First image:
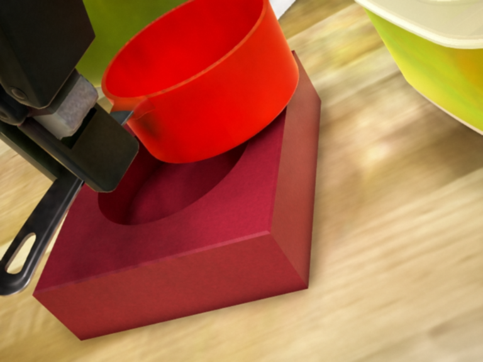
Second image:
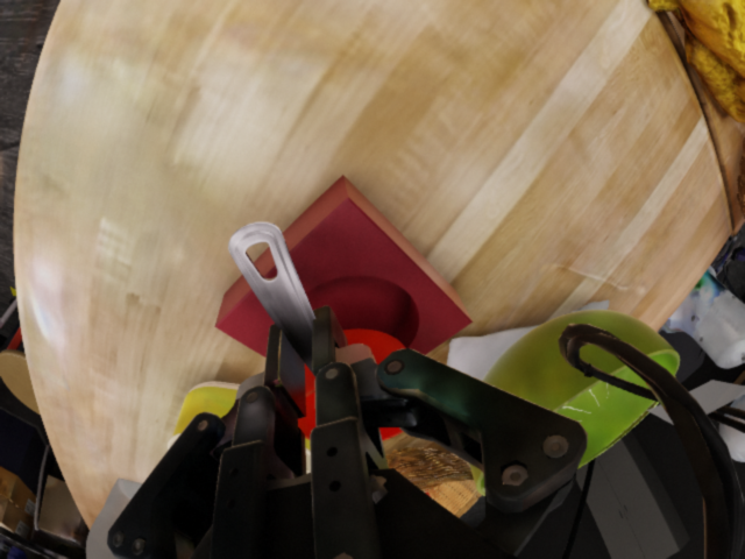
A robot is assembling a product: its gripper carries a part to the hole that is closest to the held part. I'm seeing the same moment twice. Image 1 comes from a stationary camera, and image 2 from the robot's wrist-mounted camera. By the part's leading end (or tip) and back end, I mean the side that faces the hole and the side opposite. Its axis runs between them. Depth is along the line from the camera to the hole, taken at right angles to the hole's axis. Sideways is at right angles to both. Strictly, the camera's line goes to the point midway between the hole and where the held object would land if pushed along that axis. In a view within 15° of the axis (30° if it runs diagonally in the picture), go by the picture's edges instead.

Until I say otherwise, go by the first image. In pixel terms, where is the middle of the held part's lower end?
(222, 107)

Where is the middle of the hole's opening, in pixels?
(173, 156)

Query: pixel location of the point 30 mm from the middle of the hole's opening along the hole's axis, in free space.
(132, 101)

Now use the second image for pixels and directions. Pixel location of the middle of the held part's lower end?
(351, 368)

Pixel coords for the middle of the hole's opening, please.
(354, 330)

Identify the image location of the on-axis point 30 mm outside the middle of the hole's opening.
(360, 373)

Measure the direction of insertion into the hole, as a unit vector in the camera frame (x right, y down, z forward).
[-0.15, -0.57, 0.81]

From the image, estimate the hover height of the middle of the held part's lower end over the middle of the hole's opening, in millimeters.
2.5

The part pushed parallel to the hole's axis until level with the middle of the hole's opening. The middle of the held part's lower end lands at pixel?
(350, 365)

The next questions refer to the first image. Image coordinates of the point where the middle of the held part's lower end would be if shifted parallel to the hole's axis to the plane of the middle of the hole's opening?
(225, 111)

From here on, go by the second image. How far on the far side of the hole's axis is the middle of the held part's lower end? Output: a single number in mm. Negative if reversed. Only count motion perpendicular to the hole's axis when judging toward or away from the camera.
28.6

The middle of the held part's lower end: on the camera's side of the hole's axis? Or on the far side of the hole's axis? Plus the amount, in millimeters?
28.6 mm to the far side

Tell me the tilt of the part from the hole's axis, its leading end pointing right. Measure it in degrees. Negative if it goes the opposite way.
0

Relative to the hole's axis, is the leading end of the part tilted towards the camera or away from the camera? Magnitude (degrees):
2 deg towards

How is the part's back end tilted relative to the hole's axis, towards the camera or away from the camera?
Away

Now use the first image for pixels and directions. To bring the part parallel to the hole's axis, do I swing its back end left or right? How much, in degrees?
2 deg left
